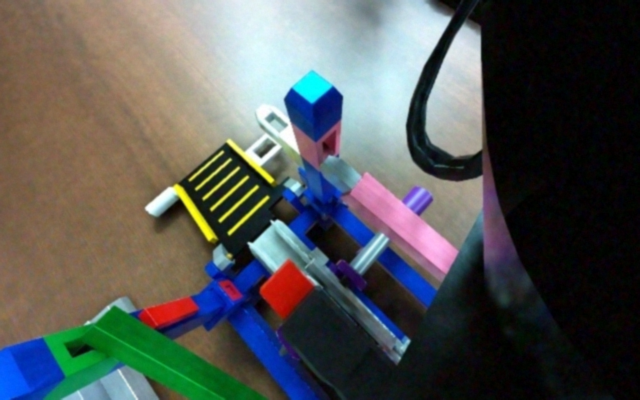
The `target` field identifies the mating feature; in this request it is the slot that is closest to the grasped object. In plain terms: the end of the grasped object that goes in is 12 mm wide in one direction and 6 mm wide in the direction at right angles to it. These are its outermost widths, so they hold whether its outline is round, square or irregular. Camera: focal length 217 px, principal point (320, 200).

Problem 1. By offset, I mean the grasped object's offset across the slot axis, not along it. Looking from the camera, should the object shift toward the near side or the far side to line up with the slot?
Far side
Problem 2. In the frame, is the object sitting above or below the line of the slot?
Below
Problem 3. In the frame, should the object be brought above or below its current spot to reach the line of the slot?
Above
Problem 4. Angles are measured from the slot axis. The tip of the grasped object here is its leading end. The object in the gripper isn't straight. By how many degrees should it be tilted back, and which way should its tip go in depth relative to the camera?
18°, tip away from the camera
